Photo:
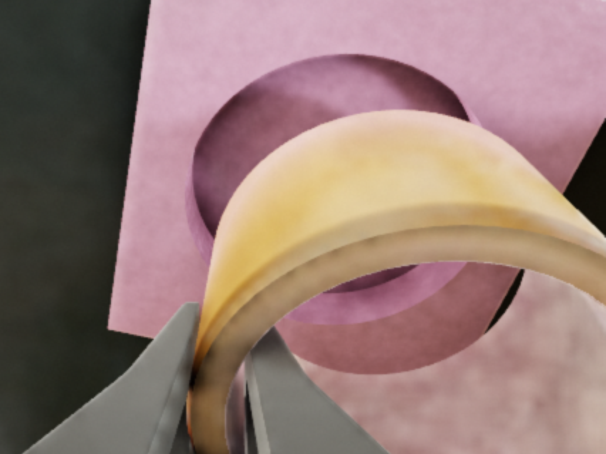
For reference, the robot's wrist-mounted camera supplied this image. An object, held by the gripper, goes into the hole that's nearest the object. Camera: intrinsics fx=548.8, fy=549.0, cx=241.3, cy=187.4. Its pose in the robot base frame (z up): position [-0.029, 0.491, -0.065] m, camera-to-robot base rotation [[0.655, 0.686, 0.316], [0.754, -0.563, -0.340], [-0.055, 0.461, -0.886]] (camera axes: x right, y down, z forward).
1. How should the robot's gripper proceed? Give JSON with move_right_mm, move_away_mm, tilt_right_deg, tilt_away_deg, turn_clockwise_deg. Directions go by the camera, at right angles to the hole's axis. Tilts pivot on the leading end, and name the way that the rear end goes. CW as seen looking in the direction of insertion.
{"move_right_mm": -7.1, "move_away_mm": -8.4, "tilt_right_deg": 0, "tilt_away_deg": 1, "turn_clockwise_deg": 0}
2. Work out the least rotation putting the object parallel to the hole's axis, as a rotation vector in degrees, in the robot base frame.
[1, 0, 0]
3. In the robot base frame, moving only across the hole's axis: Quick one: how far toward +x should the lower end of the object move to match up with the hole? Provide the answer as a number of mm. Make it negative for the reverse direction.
-10.5
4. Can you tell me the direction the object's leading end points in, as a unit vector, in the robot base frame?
[0.01, -0.01, -1.00]
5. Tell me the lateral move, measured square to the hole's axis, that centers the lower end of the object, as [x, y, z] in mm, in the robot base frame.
[-10.5, -3.0, 0.0]
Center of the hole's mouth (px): [336, 206]
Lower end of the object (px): [380, 269]
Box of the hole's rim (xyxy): [184, 54, 495, 324]
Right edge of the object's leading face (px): [557, 232]
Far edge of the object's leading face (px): [407, 389]
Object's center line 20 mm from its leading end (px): [396, 323]
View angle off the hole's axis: 30 degrees
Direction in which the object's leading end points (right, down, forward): [0.05, -0.45, 0.89]
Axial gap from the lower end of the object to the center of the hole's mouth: 20.8 mm
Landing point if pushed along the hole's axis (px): [367, 226]
